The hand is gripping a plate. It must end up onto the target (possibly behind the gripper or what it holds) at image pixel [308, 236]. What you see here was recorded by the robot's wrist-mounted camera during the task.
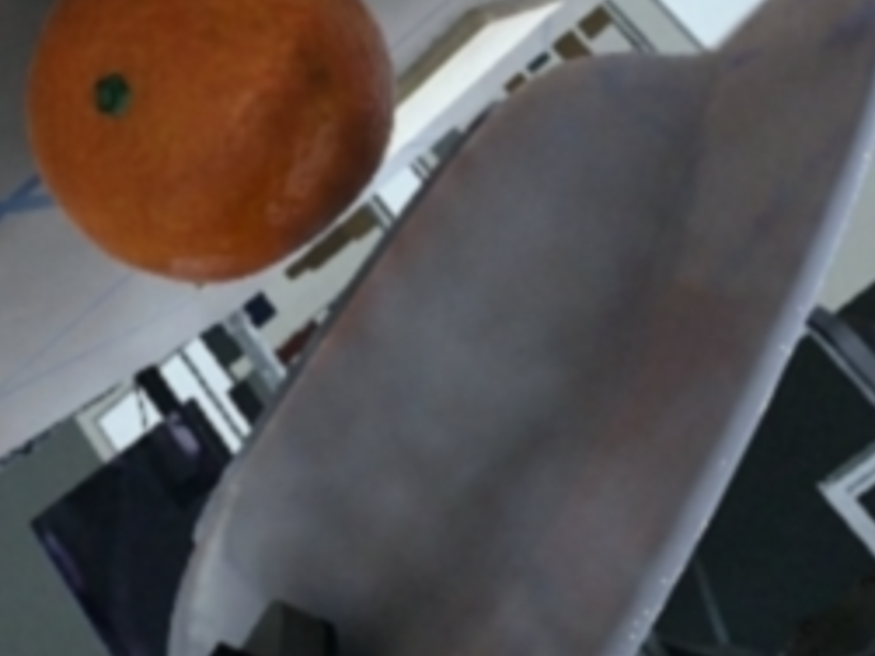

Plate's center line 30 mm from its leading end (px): [483, 399]
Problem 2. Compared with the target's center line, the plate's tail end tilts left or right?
Right
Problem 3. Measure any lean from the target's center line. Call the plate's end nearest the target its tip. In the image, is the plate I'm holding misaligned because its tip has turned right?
No
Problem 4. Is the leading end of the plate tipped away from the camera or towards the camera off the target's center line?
Away
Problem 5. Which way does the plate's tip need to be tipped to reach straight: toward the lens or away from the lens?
Toward the lens, by 5.8°.
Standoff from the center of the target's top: 17.9 mm
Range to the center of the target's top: 18.2 cm
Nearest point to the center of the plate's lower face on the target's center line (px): [361, 305]
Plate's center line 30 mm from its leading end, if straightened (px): [455, 429]
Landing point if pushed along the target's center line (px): [307, 237]
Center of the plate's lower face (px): [360, 306]
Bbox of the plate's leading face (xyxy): [191, 98, 499, 540]
